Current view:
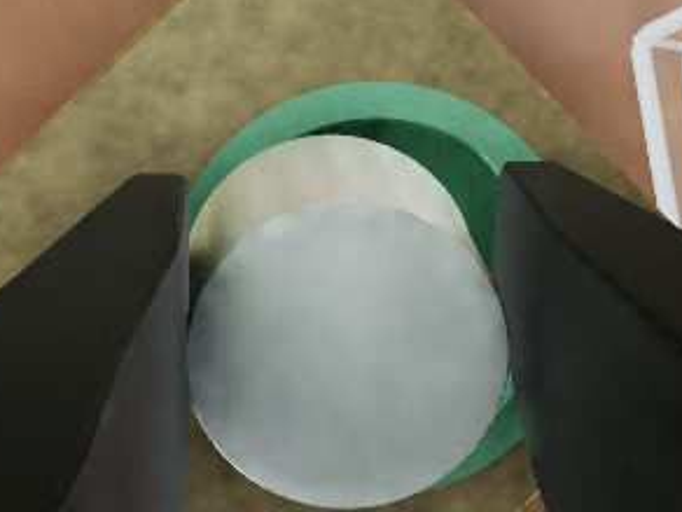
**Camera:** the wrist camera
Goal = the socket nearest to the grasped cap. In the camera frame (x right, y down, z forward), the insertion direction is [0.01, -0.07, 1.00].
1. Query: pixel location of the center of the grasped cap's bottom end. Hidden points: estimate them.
(328, 276)
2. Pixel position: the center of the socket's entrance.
(375, 291)
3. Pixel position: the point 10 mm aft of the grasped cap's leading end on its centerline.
(338, 317)
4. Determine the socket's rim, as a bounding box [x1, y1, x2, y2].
[201, 118, 549, 462]
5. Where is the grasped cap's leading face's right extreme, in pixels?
(474, 276)
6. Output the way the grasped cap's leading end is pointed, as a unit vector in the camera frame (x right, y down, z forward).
[0.00, -0.15, 0.99]
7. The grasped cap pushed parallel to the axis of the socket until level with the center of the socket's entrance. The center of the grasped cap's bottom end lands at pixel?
(325, 266)
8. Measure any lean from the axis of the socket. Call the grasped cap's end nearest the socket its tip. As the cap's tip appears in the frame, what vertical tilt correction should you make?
Tip tilted down
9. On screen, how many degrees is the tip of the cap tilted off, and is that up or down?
5°, up
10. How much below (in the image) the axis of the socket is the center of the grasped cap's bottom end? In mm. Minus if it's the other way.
-2
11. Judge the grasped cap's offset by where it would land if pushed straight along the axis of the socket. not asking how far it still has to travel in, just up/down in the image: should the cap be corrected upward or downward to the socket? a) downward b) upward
a
